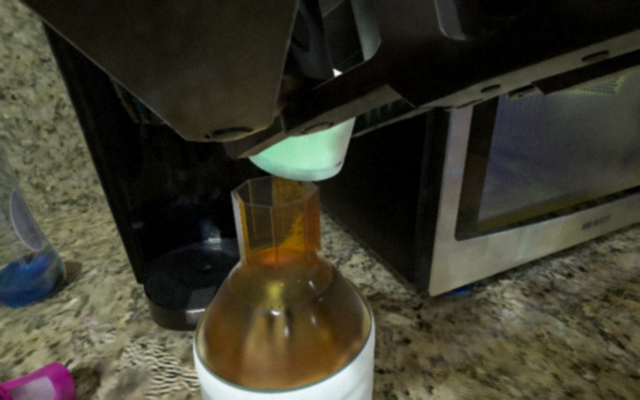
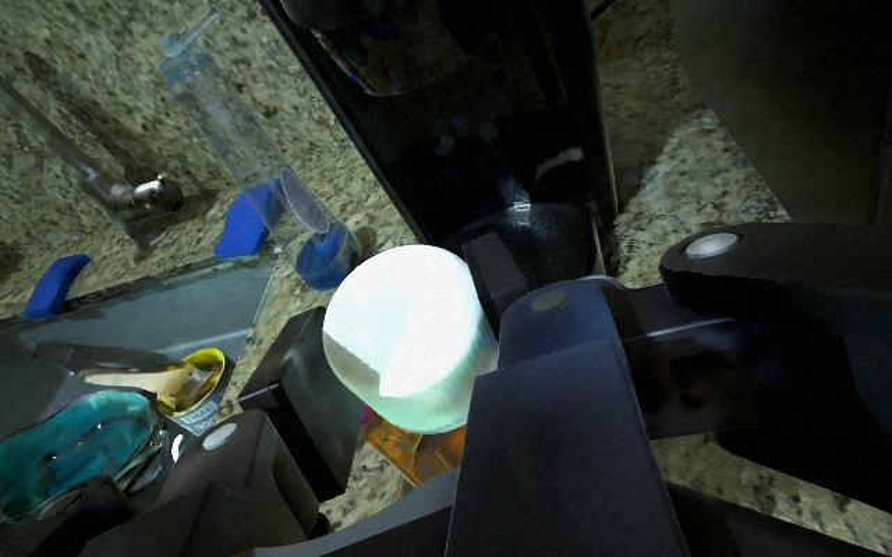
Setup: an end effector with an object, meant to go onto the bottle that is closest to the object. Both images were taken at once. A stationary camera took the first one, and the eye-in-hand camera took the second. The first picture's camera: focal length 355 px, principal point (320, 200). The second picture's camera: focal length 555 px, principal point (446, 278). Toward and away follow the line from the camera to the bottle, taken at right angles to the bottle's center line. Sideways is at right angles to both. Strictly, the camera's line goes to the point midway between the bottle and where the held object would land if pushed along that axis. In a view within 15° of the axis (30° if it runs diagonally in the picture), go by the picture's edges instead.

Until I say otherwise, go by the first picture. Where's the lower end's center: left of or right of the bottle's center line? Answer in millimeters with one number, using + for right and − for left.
7
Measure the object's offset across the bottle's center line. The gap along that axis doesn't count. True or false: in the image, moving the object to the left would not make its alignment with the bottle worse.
True
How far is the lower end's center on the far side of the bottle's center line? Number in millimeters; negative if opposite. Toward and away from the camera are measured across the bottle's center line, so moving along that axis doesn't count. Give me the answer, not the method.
6
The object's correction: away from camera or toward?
Toward the camera.
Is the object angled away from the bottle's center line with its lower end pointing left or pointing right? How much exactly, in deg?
13 degrees left
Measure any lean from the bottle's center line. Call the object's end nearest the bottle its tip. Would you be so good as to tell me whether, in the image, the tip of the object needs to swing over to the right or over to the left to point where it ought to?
It needs to swing 13° over to the right.
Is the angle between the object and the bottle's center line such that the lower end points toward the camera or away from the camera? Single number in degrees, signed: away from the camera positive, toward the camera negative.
12
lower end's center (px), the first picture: (295, 153)
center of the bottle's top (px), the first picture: (275, 189)
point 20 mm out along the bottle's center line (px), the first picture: (269, 124)
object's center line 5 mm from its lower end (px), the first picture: (298, 139)
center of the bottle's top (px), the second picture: (416, 406)
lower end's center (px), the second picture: (435, 361)
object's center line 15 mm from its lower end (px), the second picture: (416, 334)
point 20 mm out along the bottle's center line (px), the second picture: (375, 356)
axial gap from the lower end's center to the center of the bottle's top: 9 mm
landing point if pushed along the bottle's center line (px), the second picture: (451, 384)
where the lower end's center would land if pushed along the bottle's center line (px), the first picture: (296, 180)
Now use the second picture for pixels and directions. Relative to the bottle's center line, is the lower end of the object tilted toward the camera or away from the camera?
away
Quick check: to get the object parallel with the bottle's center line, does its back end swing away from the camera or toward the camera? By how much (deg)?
18 degrees away
